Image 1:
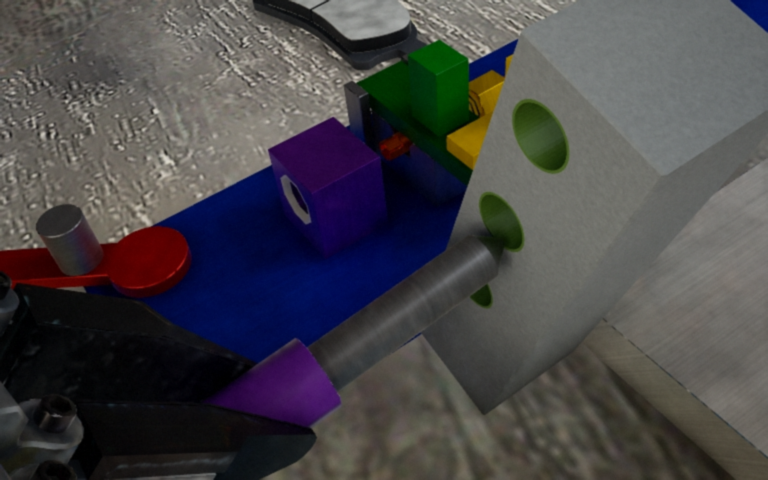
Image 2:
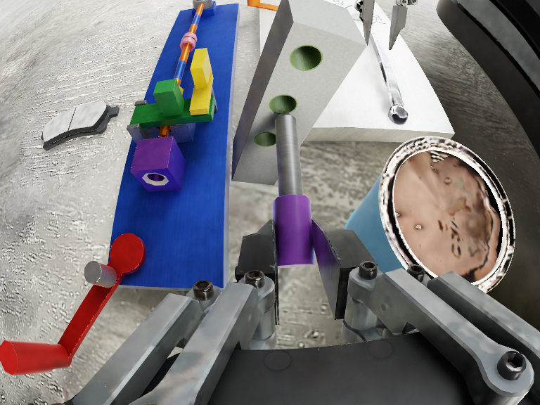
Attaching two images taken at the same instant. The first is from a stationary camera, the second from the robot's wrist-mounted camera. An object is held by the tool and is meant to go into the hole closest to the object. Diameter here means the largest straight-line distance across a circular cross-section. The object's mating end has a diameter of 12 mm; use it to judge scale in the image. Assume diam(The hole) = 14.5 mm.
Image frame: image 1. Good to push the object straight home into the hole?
No. Swing the object's tail end 3° toward the top of the picture and 5° to the near side, pivoting on its leading end. Shift the object 4.0 mm toward the top of the picture and 4.1 mm to the near side. Then slide it straight in.
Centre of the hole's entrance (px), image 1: x=501, y=222
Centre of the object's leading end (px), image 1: x=501, y=241
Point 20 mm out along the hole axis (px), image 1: x=433, y=263
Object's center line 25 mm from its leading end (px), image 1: x=419, y=300
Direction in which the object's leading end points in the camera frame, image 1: [0.80, -0.54, 0.26]
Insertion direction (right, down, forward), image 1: [0.81, -0.47, 0.34]
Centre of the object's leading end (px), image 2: x=284, y=111
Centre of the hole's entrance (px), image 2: x=283, y=104
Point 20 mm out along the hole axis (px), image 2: x=285, y=132
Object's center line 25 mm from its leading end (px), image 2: x=287, y=149
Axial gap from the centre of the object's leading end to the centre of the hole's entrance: 0.4 mm
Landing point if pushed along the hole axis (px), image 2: x=284, y=111
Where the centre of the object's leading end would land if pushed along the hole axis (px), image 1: x=503, y=240
